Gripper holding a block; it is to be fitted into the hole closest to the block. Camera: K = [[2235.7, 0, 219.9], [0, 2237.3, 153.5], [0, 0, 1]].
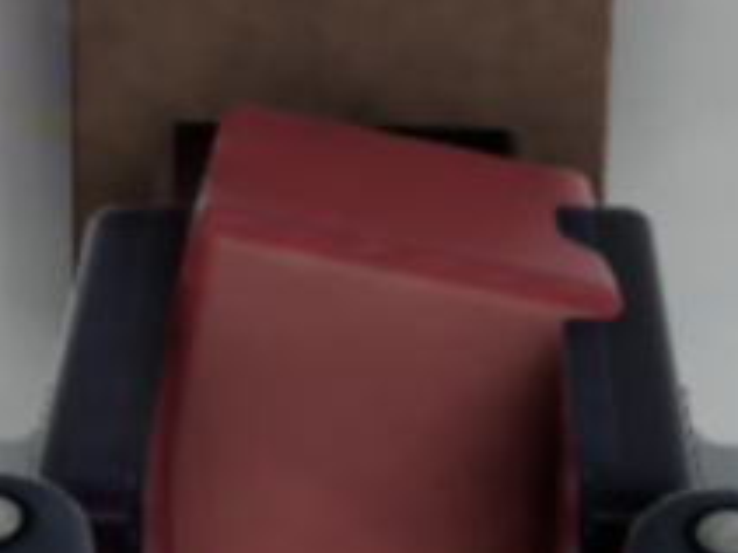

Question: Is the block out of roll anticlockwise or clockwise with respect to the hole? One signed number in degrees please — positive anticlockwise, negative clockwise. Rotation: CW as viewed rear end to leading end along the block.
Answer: -11
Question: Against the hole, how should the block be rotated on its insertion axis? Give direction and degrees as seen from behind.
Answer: Anticlockwise 11°
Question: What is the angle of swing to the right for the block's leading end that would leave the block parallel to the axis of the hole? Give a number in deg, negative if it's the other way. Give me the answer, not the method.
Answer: 0
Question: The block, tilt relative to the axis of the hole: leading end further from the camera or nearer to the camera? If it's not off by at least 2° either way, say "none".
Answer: Nearer
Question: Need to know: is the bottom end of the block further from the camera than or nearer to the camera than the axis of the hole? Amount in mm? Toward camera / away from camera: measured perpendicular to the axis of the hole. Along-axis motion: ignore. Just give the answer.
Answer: Nearer, 2 mm
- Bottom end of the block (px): (369, 303)
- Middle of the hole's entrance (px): (332, 300)
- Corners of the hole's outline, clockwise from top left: (154, 120), (519, 128), (507, 477), (154, 465)
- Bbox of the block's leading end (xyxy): [159, 94, 591, 502]
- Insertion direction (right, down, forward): [0.08, -0.20, 0.98]
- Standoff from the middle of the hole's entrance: 7 mm
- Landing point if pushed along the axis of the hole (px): (370, 281)
